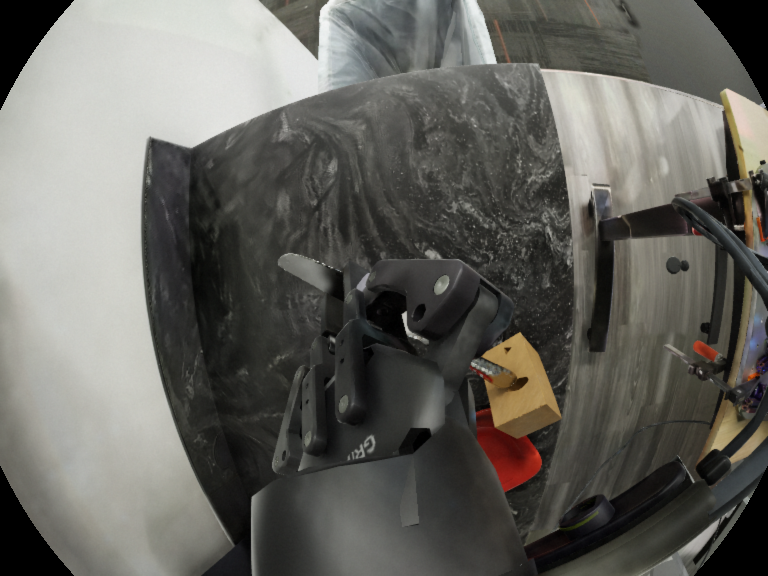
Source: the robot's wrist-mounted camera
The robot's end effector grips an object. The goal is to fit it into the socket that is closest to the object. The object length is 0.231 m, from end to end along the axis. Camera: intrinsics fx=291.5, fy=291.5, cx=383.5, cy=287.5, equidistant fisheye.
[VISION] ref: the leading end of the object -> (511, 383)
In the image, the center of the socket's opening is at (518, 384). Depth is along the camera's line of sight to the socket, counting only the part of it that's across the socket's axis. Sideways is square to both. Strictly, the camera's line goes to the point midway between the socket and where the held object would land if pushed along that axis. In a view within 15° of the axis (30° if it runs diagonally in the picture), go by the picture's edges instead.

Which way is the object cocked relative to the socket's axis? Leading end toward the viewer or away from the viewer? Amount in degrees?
2 deg toward
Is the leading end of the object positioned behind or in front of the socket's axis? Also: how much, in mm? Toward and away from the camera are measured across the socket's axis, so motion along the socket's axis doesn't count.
5.9 mm behind
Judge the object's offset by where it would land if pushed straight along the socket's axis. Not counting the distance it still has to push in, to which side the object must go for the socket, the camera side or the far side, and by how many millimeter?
To the camera side, 5.9 mm.
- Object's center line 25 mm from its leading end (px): (498, 375)
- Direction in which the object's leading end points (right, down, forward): [0.78, 0.49, 0.39]
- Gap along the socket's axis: 0.4 mm
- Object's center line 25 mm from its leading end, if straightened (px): (500, 374)
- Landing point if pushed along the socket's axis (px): (512, 383)
